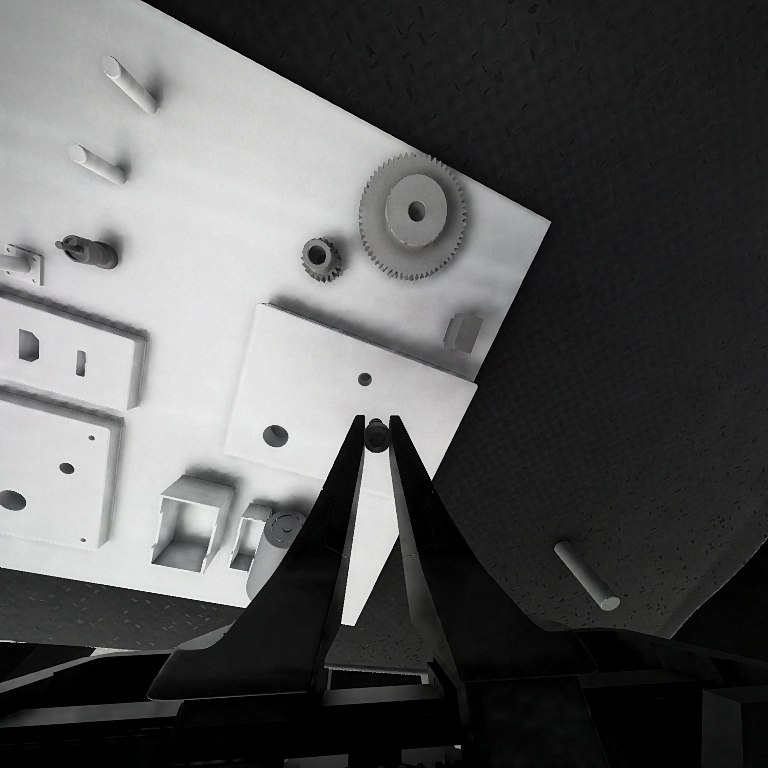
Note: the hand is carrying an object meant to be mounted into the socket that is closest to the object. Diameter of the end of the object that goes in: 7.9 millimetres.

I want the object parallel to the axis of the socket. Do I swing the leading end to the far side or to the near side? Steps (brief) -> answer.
If it were straight, the object would be seen about 26° from end-on
It's seen about 13° from end-on
Its tail end leans 26 - 13 = 13° to the near side, so its leading end points to the far side
Answer: Near side
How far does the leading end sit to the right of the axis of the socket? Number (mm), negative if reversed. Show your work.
Leading end at (375, 424), socket at (364, 379)
Gap along the axis ≈ 29.3 mm
Pushed straight in, it lands at (374, 406)
Its miss has a component of 8.0 px right
Scale that way ≈ 1.5 px/mm
Offset = 8.0 / 1.5 = 5.3 mm
Answer: 5.3
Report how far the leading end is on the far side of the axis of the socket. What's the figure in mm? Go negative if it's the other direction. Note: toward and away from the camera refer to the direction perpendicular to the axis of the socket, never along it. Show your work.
Leading end at (375, 424), socket at (364, 379)
Gap along the axis ≈ 29.3 mm
Pushed straight in, it lands at (374, 406)
Its miss has a component of 26.9 px to the far side
Scale that way ≈ 1.42 px/mm
Offset = 26.9 / 1.42 = 18.9 mm
Answer: 18.9
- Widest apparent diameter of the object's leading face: 14 px
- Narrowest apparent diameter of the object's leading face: 14 px
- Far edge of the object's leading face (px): (376, 431)
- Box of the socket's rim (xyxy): [358, 372, 371, 386]
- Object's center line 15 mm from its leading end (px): (376, 431)
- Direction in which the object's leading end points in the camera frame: [-0.06, -0.05, 1.00]
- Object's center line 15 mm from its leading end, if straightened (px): (377, 438)
